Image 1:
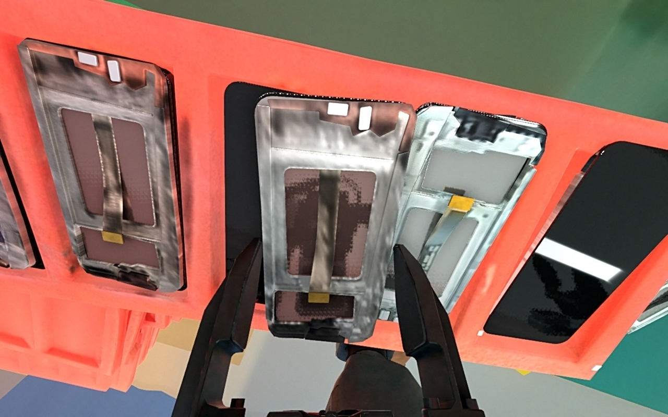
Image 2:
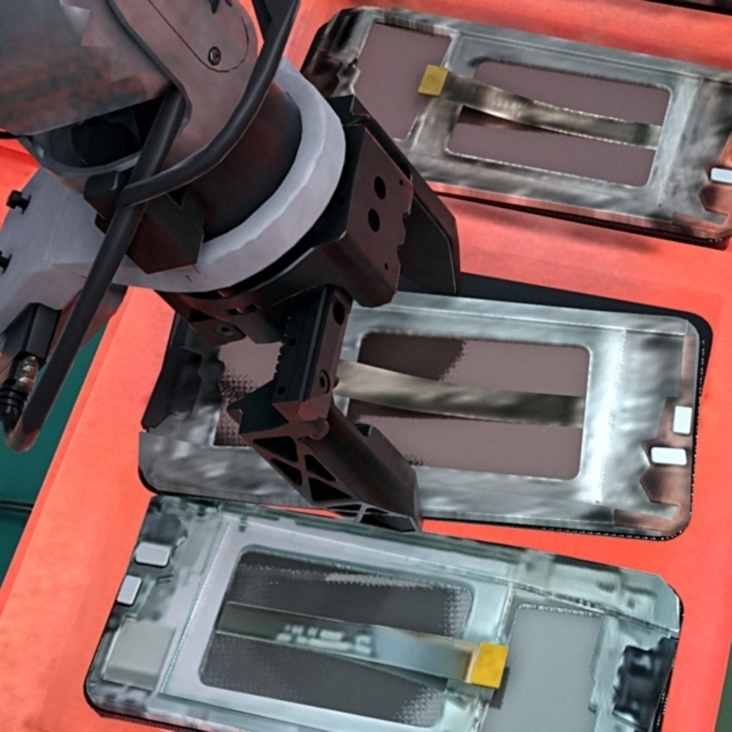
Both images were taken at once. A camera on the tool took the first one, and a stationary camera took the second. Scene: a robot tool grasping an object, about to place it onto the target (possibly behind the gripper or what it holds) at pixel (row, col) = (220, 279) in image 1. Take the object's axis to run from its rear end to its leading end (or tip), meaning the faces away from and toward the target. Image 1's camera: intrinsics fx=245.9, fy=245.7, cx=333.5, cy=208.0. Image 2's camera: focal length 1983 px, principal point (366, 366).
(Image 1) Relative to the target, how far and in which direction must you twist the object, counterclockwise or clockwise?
Twist it 6.0° clockwise.
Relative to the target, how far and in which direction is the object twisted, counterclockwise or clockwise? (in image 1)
It's twisted 6.0° counterclockwise.
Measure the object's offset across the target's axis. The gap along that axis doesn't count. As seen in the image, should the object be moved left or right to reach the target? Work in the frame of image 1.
Left
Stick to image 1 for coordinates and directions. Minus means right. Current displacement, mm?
-33.0 mm
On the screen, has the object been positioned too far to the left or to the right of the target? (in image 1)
It has been positioned too far to the right.
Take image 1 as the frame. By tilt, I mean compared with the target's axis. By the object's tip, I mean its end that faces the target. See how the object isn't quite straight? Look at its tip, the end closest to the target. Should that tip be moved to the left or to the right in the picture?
Right
